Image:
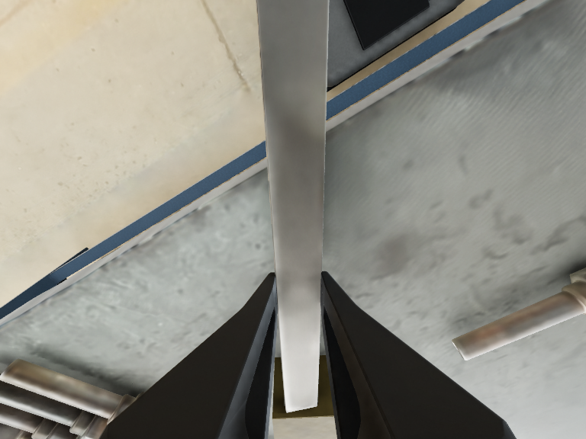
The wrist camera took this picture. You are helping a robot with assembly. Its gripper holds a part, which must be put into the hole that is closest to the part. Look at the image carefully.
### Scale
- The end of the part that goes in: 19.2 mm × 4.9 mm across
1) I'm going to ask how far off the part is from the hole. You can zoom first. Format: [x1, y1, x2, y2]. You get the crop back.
[220, 309, 350, 439]
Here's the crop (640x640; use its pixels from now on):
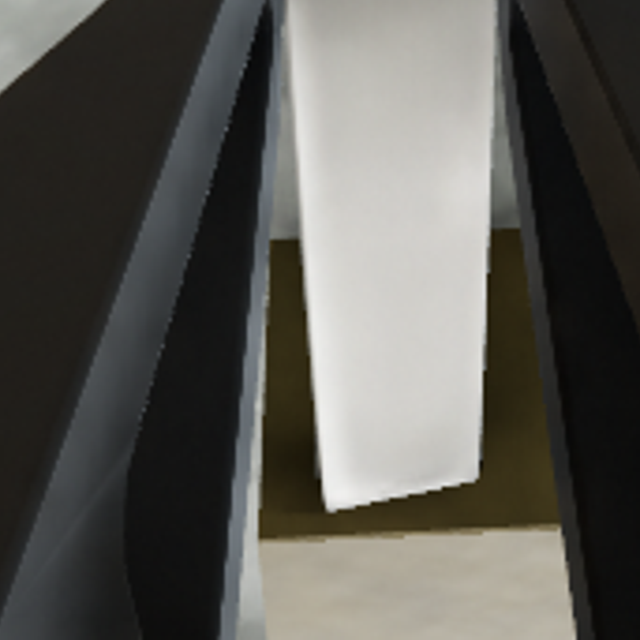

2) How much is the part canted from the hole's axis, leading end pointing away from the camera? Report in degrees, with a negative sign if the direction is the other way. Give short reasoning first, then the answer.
If it were straight, the part would be seen about 28° from end-on
It's seen about 28° from end-on
Its rear end leans 28 - 28 = 0°
Answer: 0

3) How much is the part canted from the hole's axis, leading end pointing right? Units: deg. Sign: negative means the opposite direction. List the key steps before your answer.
Leading end at (399, 476)
50 mm back along its center line: (392, 193)
If it were straight, that would be at (394, 196)
The difference has a component of 2.0 px left
At about 9.48 px/mm, that's 2.0 / 9.48 = 0.2 mm
Its rear end leans asin(0.2 / 50) = 0° that way
Answer: 0

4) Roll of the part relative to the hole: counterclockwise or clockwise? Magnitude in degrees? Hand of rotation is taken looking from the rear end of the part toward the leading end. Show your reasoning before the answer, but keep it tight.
Across its leading end, its midline runs from (322, 492) to (474, 460)
Matched to the hole, that would run from (321, 480) to (476, 472)
So it's rolled about 8° counterclockwise
Answer: Counterclockwise, 8°

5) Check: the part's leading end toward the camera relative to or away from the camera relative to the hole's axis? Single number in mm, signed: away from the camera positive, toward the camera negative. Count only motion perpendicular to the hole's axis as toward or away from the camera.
-3.5

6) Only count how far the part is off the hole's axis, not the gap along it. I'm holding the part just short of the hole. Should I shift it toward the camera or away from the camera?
I should shift it away from the camera.

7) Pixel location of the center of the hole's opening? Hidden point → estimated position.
(397, 445)

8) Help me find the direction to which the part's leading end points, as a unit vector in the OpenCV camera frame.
[0.03, 0.91, 0.41]

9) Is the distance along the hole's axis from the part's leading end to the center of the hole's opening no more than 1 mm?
Yes

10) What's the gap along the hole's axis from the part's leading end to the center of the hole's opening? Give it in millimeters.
0.0 mm

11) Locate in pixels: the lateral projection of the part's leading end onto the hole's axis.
(397, 445)

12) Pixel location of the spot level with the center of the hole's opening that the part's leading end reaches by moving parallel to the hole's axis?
(399, 476)
